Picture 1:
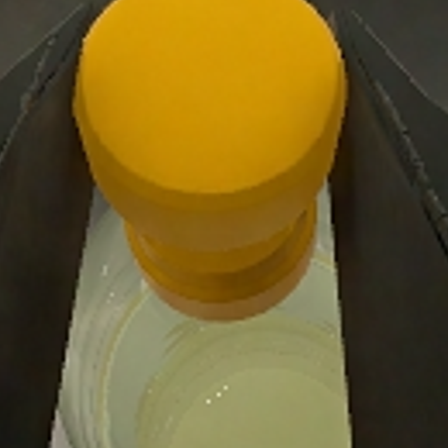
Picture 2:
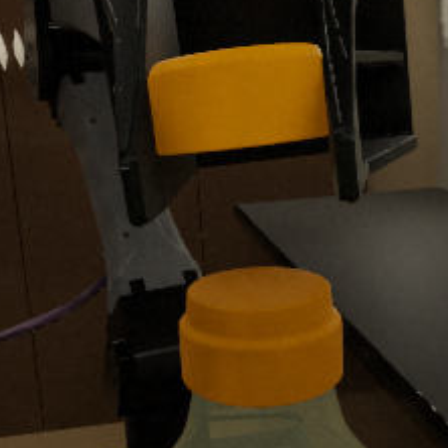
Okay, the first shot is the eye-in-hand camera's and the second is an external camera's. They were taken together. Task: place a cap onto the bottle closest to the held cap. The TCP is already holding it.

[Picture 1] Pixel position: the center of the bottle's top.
(216, 187)

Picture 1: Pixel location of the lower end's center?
(210, 128)

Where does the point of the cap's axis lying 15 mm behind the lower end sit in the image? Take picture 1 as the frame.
(209, 75)

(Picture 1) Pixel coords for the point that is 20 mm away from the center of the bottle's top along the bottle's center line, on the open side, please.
(206, 128)

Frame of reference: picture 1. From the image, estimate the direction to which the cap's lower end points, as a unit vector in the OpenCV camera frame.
[0.01, 0.55, 0.84]

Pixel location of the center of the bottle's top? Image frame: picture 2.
(257, 285)

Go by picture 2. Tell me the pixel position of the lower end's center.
(244, 144)

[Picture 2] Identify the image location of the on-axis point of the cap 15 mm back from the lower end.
(235, 62)

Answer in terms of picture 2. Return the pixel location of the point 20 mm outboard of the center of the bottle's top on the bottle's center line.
(251, 180)

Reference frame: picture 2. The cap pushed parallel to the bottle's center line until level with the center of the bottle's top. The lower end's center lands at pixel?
(252, 280)

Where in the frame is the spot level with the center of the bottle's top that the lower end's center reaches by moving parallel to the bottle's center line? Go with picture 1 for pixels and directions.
(223, 207)

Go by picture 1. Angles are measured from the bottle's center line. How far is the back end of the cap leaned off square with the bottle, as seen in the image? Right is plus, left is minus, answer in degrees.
3°

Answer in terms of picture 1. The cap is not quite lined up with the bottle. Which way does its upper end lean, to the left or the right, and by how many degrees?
To the right, 3°

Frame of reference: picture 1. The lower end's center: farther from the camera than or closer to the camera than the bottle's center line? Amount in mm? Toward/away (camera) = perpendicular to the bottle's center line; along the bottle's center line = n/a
Closer, 3.4 mm

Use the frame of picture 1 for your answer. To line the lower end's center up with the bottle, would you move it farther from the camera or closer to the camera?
Farther

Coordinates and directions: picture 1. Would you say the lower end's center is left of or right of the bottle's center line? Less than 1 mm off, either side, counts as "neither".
neither

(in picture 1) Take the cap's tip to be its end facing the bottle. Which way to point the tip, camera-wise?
Toward the camera.

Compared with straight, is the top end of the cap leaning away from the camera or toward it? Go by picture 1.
Toward

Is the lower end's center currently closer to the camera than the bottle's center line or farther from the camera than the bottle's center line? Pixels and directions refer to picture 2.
Farther
